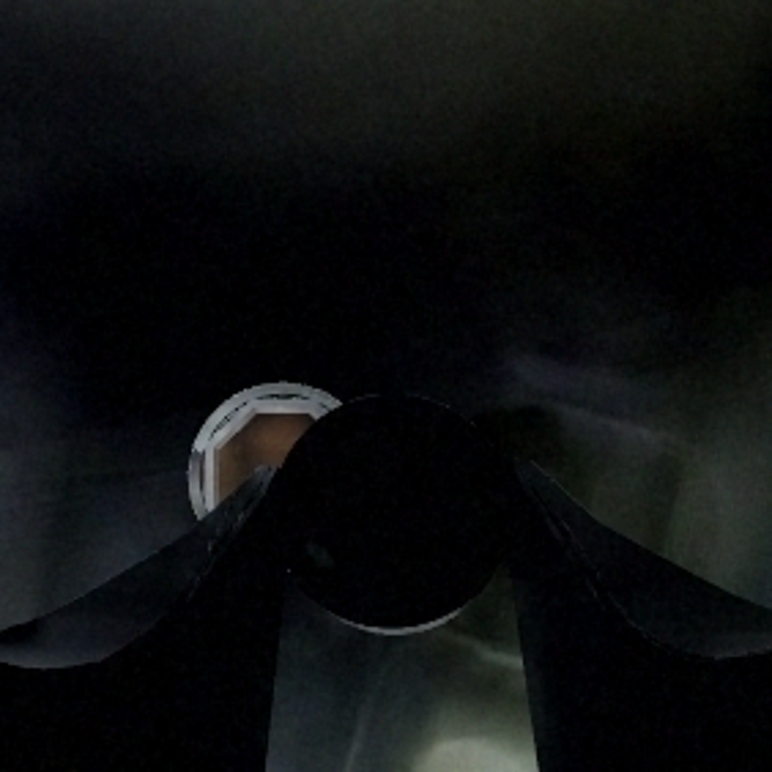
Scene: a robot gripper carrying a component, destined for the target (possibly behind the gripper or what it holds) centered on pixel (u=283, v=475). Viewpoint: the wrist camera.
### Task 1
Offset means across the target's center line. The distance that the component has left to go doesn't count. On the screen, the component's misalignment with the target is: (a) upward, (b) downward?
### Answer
(b) downward

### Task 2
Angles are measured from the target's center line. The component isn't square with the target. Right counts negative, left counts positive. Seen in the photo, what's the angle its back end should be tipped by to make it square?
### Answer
-9°

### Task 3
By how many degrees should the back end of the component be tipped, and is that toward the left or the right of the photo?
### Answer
9°, toward the right.

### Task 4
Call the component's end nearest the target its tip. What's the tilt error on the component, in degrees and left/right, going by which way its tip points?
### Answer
9° right

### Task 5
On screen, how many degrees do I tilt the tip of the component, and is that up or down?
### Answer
11°, up

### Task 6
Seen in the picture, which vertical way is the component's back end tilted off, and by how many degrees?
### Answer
Up, 11°

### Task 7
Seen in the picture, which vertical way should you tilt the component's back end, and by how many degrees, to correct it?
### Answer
Down, 11°

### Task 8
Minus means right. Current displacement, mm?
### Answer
-18.6 mm

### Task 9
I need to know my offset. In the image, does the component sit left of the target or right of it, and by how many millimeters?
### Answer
Right of it, 18.6 mm
